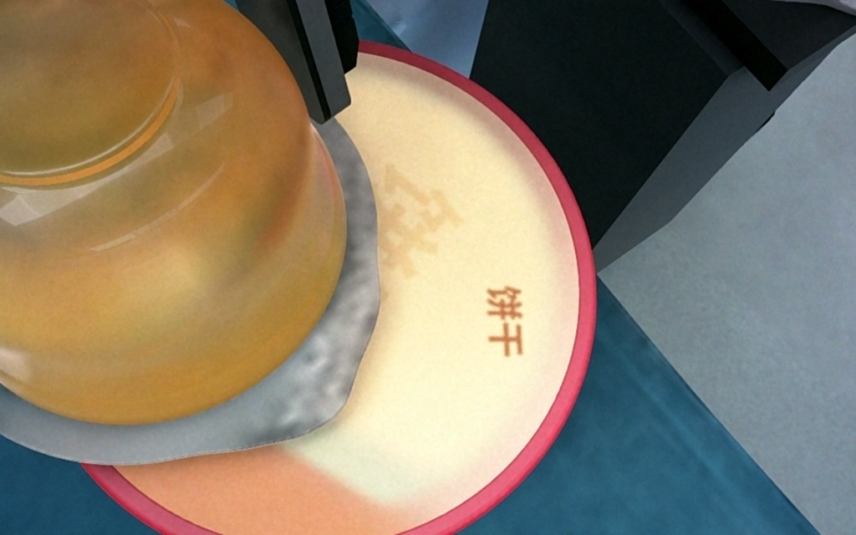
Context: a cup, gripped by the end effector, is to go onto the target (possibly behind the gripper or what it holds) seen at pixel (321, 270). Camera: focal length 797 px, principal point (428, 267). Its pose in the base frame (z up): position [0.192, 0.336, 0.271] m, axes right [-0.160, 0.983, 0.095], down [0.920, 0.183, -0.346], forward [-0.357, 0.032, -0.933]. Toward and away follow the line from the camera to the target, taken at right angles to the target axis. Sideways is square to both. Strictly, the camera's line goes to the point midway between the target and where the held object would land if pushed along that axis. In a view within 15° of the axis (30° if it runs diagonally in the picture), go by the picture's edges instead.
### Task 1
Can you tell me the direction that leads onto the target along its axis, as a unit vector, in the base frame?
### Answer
[0.00, 0.00, -1.00]

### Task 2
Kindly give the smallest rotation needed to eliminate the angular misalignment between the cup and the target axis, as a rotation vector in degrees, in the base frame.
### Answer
[-3, 2, 0]

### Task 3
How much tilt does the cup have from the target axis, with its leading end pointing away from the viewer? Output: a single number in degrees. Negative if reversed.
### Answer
-3.5

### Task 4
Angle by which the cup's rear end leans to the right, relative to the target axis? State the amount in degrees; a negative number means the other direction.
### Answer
-1.5

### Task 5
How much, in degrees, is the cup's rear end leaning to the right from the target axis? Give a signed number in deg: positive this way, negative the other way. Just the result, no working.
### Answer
-1.5

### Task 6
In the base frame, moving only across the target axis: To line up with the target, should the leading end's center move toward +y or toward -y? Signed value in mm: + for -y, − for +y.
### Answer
-30.5

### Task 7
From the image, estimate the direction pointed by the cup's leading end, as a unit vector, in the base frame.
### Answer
[0.04, 0.05, -1.00]

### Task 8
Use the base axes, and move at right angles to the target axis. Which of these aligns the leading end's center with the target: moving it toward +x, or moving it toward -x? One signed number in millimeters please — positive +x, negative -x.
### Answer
-3.6

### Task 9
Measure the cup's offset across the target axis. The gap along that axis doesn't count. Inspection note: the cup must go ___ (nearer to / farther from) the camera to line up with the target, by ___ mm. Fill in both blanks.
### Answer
Nearer to, 12.3 mm

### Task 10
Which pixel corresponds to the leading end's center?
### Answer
(168, 249)

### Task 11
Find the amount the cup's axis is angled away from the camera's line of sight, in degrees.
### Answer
28.4

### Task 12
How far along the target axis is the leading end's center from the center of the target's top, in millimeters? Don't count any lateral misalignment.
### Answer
5.7 mm

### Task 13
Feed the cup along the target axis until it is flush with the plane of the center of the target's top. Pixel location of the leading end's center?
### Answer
(174, 259)

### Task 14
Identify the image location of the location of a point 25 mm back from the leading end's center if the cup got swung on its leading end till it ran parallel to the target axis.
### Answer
(138, 196)
